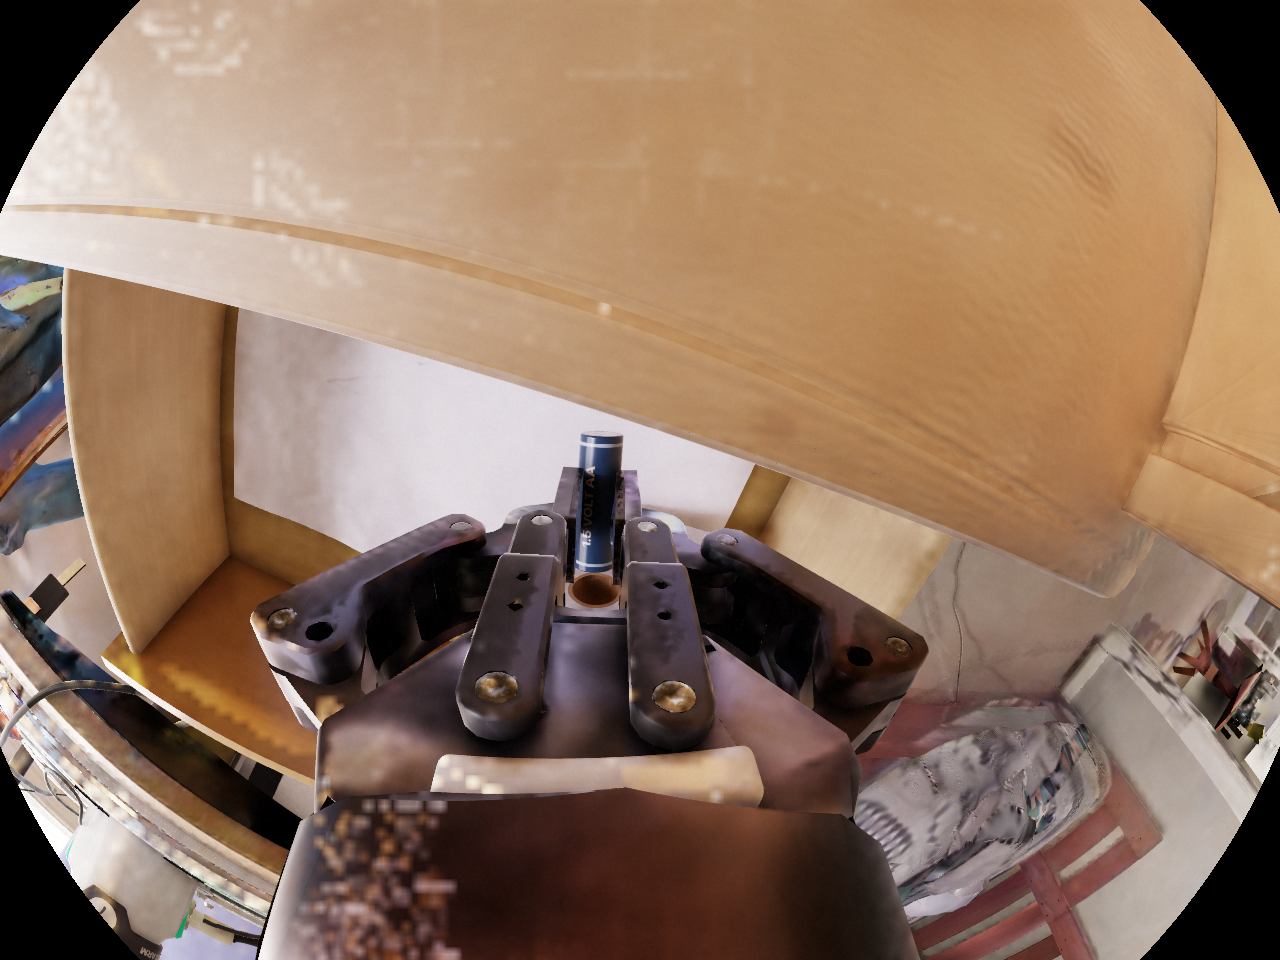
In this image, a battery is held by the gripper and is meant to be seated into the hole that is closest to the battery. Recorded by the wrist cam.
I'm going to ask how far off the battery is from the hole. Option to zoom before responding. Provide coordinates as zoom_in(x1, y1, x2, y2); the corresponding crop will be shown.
zoom_in(430, 400, 700, 670)
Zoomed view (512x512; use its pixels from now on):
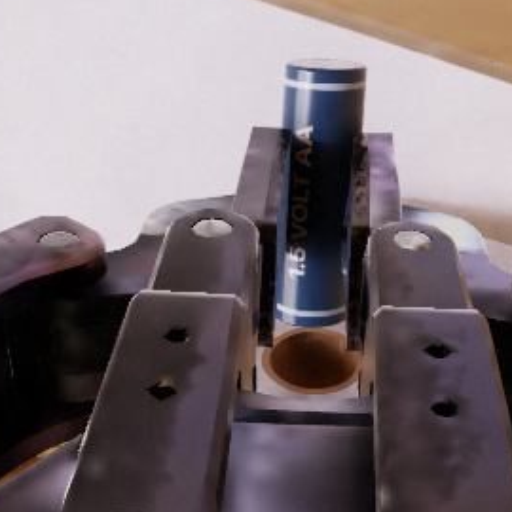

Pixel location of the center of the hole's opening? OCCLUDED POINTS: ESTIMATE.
(314, 359)

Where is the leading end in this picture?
(309, 317)

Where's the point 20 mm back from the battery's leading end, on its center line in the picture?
(314, 216)

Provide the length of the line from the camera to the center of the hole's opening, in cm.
17.4 cm

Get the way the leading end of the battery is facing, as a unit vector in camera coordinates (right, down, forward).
[-0.08, 0.97, 0.25]

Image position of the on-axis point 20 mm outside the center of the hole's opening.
(315, 270)

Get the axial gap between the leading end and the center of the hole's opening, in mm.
8

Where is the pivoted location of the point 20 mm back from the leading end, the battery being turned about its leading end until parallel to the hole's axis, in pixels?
(311, 225)

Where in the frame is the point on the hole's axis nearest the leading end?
(314, 323)

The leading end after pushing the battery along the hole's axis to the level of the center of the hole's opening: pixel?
(309, 352)

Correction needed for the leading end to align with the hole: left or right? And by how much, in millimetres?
1 mm right

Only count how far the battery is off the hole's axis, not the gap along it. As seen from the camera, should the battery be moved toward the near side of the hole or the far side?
near

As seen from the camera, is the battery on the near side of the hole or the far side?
far

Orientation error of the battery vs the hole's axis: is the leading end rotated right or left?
left

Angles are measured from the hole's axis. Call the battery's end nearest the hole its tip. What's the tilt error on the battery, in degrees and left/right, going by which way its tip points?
2° left

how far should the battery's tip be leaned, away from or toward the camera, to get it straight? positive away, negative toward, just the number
+10°

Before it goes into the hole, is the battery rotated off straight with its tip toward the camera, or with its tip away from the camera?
It's rotated with its tip toward the camera.
